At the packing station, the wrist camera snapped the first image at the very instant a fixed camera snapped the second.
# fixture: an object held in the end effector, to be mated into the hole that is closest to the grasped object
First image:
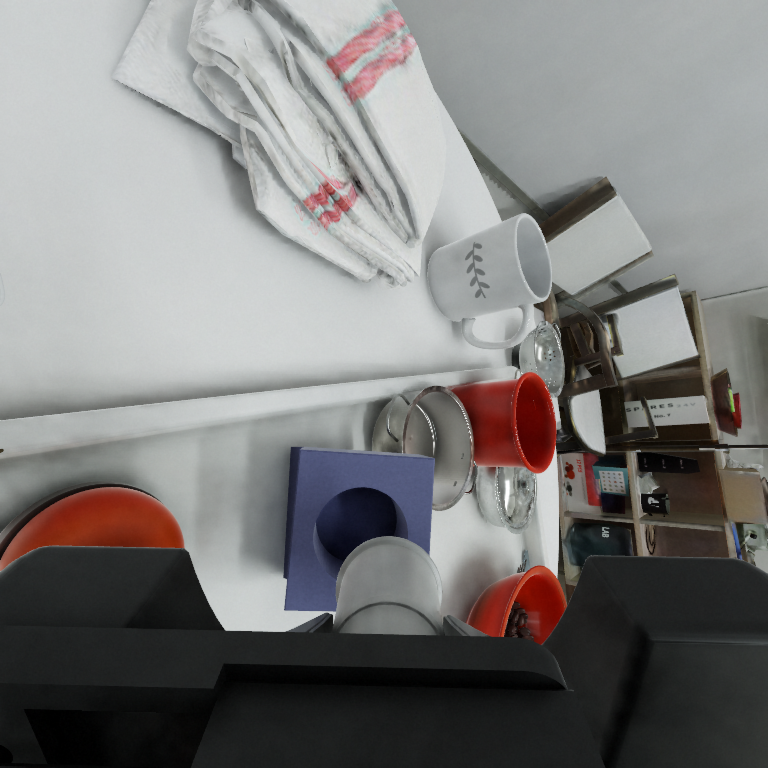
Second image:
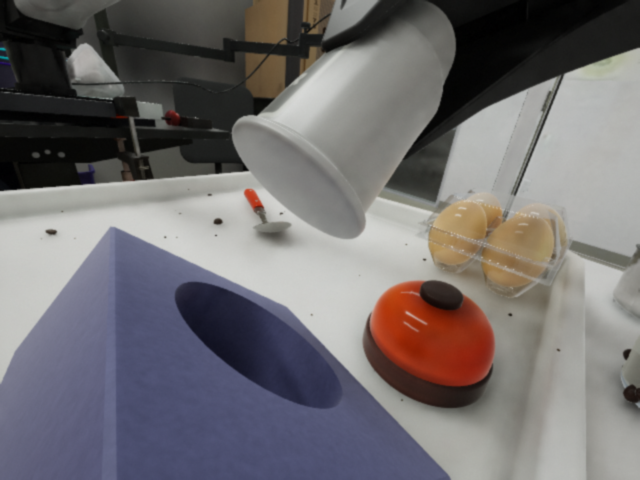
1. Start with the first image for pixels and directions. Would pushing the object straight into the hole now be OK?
Not yet. Swing the object's back end 9 deg right, pivoting on its leading end. Move the object 4 mm left and 16 mm closer to the camera. Then push it straight in.
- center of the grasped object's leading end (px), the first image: (389, 588)
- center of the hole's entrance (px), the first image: (361, 535)
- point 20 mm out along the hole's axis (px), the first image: (364, 546)
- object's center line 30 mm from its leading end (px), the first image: (388, 626)
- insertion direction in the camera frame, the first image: [-0.13, 0.12, 0.98]
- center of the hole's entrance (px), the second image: (264, 335)
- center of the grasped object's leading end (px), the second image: (293, 190)
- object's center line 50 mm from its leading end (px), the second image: (386, 81)
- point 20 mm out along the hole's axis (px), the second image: (306, 273)
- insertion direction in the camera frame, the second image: [-0.56, 0.82, -0.08]
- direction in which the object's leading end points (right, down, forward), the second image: [-0.59, 0.77, -0.23]
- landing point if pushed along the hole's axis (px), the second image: (217, 298)
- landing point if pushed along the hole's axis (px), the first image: (379, 562)

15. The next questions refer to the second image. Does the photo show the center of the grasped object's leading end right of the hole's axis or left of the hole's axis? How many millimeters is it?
left, 16 mm

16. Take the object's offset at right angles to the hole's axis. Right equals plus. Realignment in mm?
16 mm

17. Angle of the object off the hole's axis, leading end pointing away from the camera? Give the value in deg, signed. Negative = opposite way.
-9

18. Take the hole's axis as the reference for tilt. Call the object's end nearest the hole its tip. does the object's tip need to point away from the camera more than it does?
yes

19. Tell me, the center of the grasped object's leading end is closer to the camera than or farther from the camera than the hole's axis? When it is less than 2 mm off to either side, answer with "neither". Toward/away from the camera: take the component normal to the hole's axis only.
farther

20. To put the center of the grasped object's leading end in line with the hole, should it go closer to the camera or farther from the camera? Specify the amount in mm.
closer, 4 mm
